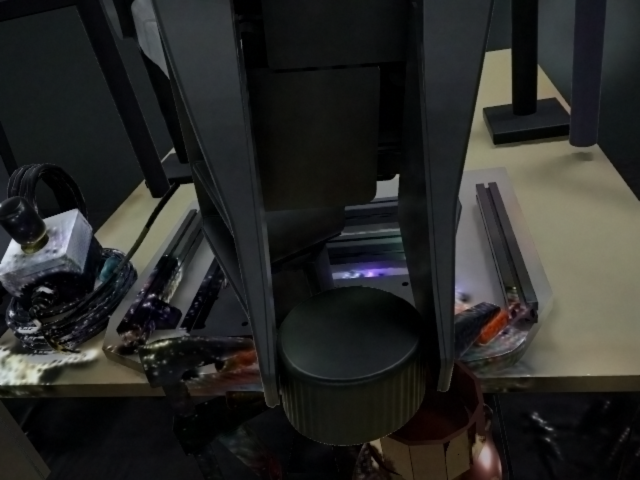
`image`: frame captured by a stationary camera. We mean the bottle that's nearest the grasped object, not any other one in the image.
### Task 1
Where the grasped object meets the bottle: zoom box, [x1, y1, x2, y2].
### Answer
[250, 90, 640, 480]
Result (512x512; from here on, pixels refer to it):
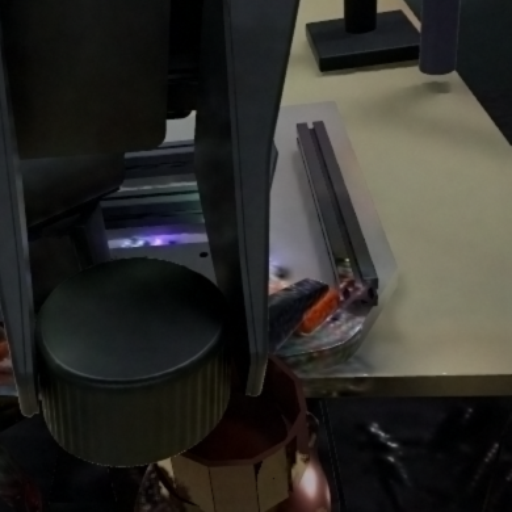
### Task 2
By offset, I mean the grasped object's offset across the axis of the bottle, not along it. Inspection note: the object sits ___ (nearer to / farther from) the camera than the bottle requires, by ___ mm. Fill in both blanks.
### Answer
Nearer to, 5.7 mm
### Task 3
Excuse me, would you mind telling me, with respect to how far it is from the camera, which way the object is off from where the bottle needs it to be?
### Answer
Too near the camera
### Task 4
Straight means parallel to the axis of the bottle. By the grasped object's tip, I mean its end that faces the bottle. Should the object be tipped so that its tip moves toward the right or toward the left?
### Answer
Its tip should move toward the right.
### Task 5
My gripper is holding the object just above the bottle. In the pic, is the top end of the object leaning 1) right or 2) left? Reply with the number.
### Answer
1
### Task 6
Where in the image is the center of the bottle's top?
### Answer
(225, 400)
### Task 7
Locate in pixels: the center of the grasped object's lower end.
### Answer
(137, 394)
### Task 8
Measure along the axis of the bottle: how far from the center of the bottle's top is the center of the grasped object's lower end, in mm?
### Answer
11.5 mm
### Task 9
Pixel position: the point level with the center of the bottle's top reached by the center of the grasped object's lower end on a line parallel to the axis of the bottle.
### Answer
(146, 433)
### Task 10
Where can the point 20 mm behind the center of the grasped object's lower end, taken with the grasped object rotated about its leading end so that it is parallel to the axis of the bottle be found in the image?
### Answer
(121, 320)
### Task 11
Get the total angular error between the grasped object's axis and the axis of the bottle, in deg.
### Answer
8°
